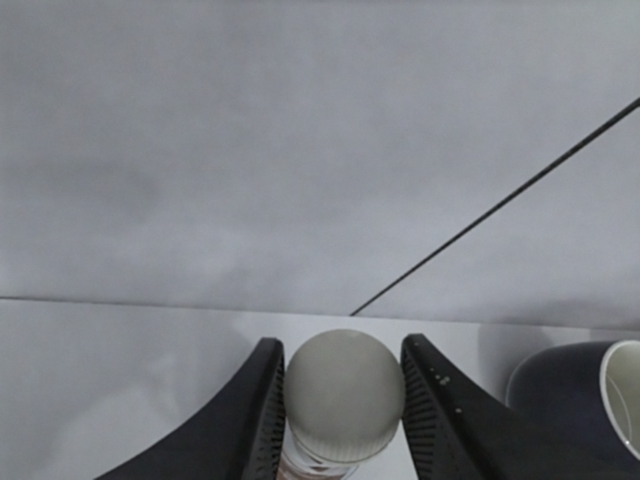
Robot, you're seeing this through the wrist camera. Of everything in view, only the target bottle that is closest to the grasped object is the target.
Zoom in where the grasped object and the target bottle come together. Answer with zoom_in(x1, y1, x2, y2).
zoom_in(220, 240, 460, 480)
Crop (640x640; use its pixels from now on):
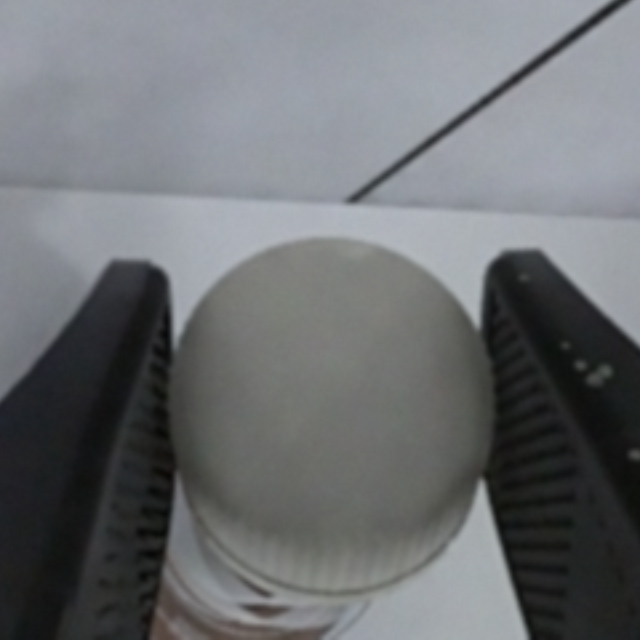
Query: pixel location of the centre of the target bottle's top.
(301, 497)
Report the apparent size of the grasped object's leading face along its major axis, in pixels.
308 px
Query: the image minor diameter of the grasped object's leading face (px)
298 px
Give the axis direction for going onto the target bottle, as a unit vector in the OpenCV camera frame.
[-0.31, 0.42, 0.85]
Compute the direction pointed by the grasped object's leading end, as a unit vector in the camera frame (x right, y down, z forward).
[0.02, 0.67, 0.74]
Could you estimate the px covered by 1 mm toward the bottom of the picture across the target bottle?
9.9
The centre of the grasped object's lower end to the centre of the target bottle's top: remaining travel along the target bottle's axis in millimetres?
9.5 mm
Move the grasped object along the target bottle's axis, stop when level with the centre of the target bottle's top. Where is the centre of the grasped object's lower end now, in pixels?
(298, 448)
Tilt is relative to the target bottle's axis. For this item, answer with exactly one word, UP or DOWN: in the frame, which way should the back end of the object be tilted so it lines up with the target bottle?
DOWN
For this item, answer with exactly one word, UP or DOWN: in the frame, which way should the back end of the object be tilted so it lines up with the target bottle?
DOWN
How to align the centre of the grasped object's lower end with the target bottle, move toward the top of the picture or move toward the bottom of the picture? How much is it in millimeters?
Down, 5.0 mm
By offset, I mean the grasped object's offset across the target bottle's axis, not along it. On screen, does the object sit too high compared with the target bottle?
Yes
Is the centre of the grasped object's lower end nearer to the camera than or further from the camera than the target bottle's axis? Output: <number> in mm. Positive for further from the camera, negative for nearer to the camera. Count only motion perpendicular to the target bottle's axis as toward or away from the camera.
0.7
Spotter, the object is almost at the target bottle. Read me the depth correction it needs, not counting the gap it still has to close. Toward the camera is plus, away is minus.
+0.7 mm
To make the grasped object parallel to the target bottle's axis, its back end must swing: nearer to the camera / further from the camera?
Further
